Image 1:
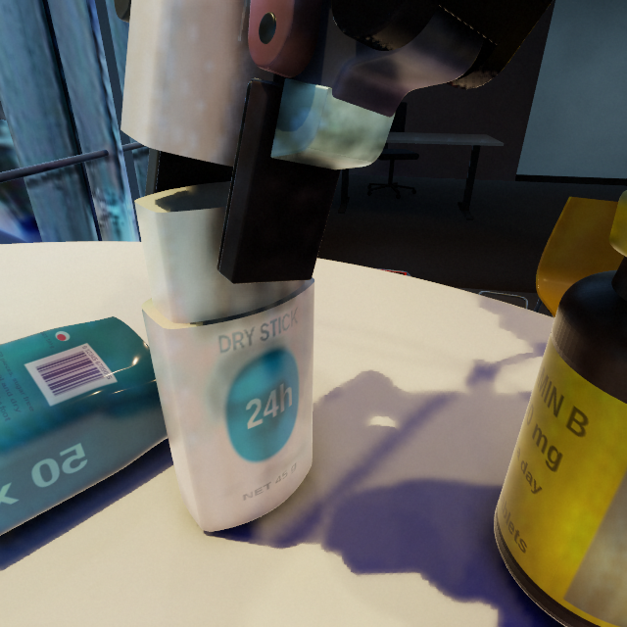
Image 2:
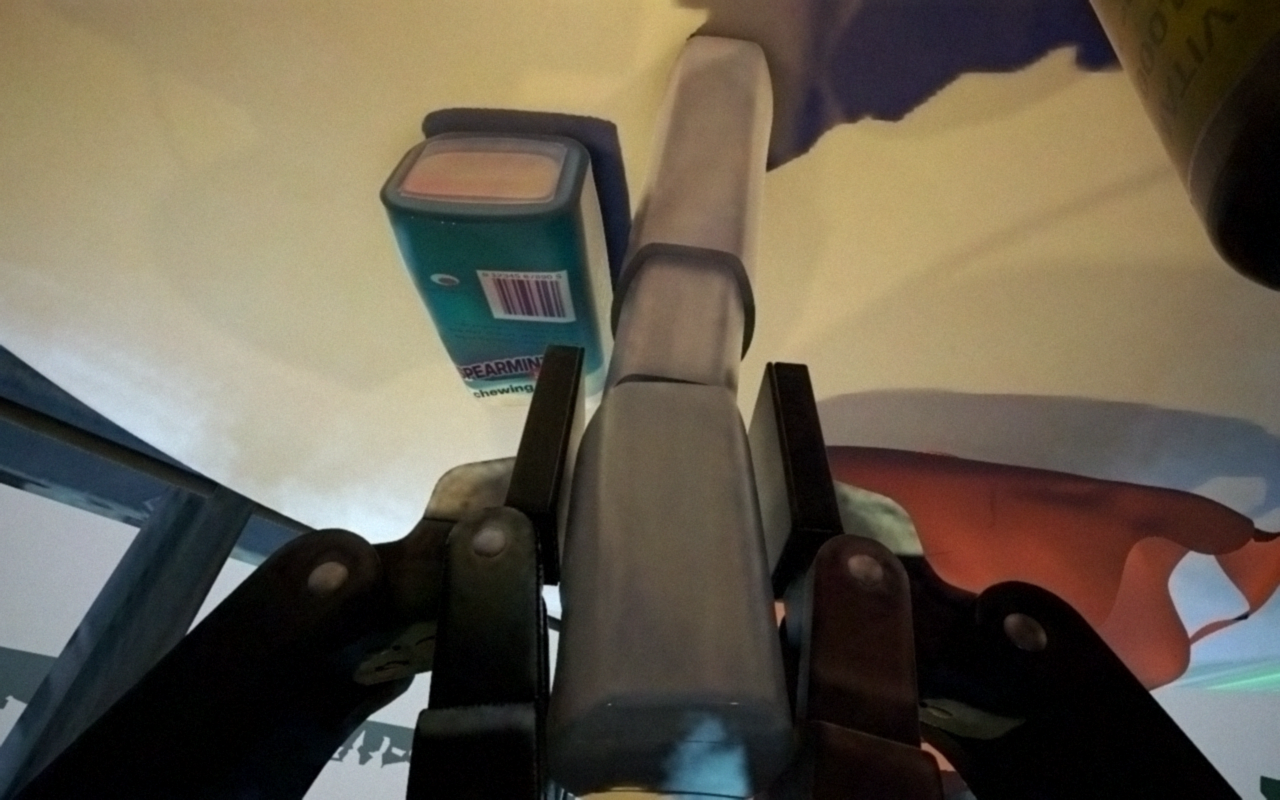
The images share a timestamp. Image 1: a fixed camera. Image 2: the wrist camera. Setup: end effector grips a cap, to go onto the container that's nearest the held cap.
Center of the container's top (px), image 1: x=225, y=192
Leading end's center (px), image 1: x=231, y=154
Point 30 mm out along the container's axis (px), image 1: x=212, y=44
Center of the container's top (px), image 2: x=663, y=441
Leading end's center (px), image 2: x=660, y=479
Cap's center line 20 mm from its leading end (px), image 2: x=662, y=589
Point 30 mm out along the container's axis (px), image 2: x=636, y=612
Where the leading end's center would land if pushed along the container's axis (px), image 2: x=667, y=436
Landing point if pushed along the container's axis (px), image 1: x=234, y=191

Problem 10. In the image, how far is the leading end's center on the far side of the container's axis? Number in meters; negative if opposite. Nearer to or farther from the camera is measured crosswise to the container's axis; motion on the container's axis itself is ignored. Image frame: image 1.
0.001

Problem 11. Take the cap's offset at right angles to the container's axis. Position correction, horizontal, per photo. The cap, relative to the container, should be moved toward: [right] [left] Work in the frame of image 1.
Left

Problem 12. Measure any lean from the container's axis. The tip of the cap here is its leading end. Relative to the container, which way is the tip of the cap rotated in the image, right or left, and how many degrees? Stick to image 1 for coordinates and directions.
Left, 16 degrees

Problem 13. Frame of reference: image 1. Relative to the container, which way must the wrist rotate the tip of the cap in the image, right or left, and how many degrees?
Right, 16 degrees

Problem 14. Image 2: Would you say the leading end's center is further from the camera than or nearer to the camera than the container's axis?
Nearer

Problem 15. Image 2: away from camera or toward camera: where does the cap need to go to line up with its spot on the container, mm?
away from camera, 2 mm
